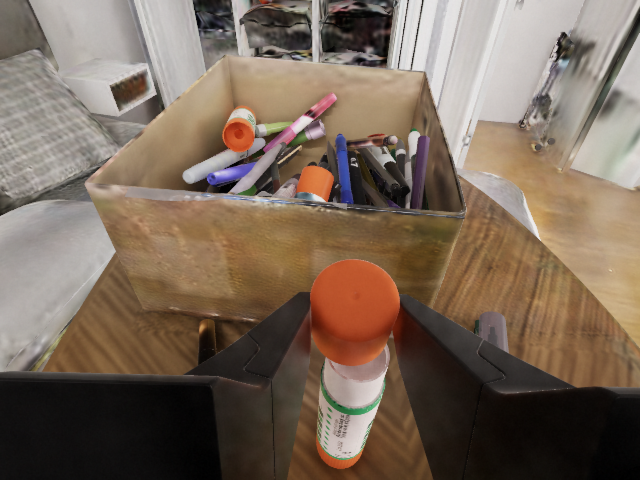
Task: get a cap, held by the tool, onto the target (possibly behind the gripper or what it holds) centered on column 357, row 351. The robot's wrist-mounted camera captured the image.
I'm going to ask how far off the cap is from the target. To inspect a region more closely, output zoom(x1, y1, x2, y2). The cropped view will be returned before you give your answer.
zoom(240, 250, 430, 440)
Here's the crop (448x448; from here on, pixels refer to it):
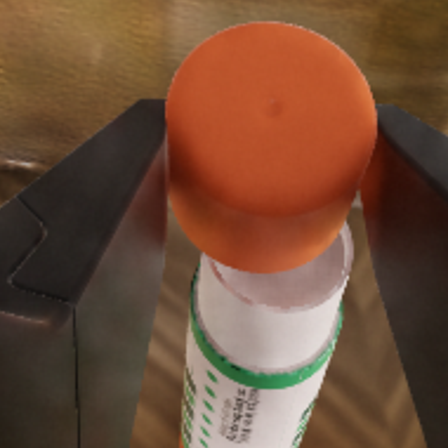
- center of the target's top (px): (278, 240)
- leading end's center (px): (259, 181)
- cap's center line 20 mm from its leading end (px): (269, 118)
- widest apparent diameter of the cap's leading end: 184 px
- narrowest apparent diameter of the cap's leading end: 172 px
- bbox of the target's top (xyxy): [202, 175, 353, 313]
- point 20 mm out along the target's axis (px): (293, 165)
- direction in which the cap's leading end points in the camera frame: [0.01, 0.58, 0.81]
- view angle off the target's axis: 30°
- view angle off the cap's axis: 22°
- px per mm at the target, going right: 6.6
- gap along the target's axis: 14.6 mm
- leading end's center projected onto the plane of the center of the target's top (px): (250, 234)
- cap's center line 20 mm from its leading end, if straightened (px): (273, 91)

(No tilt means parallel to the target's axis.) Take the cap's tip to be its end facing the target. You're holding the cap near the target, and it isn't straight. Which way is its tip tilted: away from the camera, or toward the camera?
away

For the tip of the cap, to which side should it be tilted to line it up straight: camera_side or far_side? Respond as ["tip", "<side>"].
["tip", "camera_side"]

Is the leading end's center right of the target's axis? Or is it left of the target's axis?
left
